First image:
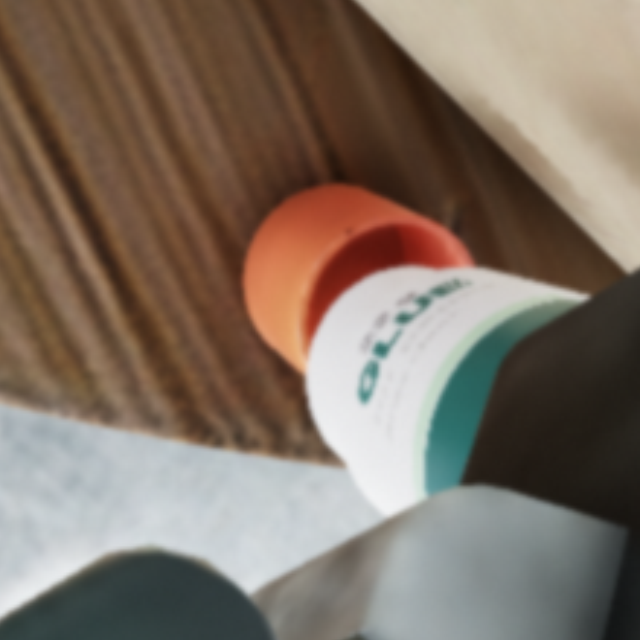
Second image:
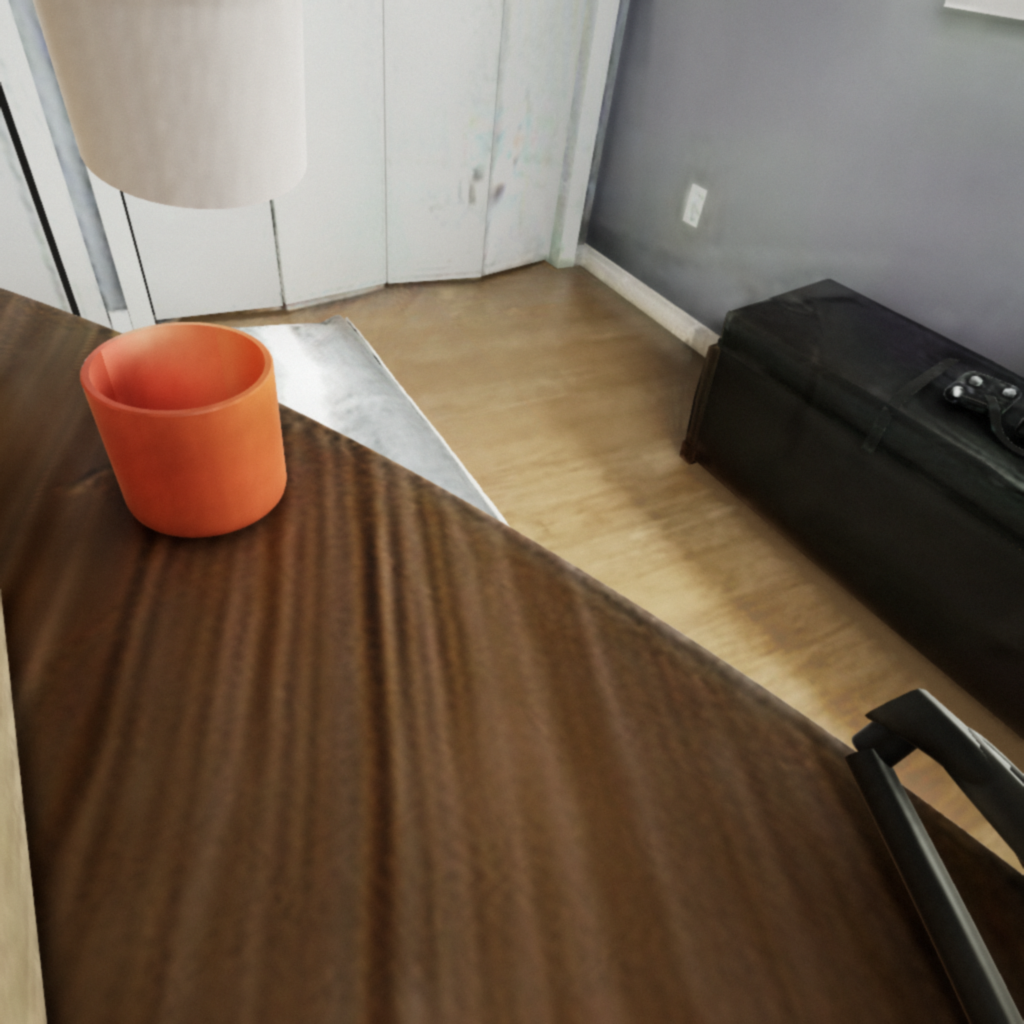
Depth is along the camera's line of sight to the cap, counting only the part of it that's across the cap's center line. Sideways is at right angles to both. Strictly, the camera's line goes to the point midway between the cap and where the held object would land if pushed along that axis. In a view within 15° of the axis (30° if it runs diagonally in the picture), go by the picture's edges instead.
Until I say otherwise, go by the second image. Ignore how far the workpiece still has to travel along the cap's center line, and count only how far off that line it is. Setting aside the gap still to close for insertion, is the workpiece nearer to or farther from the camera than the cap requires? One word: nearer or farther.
nearer
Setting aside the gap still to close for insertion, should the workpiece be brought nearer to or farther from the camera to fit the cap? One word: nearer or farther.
farther
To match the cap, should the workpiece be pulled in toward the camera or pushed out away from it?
Pushed out
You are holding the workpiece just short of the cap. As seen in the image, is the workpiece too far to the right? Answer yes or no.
Yes
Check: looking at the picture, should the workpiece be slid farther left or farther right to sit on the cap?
Farther left
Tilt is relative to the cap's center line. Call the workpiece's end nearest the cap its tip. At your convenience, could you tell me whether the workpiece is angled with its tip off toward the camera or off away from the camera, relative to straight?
Away
